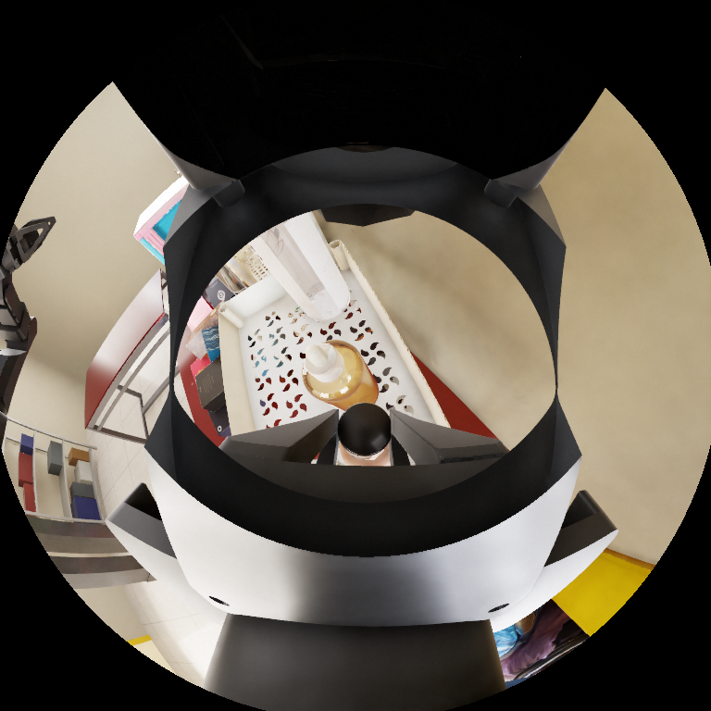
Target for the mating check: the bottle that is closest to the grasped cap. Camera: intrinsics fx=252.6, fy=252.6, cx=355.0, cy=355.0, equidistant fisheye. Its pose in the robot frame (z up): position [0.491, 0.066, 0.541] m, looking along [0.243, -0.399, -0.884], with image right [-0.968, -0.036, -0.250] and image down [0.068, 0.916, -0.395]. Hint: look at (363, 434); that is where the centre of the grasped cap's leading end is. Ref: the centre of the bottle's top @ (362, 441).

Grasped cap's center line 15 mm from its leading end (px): (363, 430)
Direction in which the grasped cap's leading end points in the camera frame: [0.03, 0.41, 0.91]

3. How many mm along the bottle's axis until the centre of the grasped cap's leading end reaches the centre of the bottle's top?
Can't tell exactly from nearly end-on: probably 0 to 13 mm. A look from the side would help.
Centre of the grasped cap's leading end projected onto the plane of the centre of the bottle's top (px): (364, 434)
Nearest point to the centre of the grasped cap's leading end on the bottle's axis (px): (360, 440)

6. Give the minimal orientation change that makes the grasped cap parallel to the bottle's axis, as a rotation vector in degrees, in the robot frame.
[-1, 13, 0]

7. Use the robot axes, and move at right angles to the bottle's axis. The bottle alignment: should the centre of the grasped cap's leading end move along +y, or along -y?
+y

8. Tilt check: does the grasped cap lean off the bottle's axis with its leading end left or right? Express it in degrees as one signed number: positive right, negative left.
-13

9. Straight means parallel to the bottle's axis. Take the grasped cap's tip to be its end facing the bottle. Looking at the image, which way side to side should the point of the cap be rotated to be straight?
Right

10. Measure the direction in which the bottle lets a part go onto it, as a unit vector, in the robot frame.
[0.00, 0.00, -1.00]

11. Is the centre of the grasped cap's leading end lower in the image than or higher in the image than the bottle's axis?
Higher
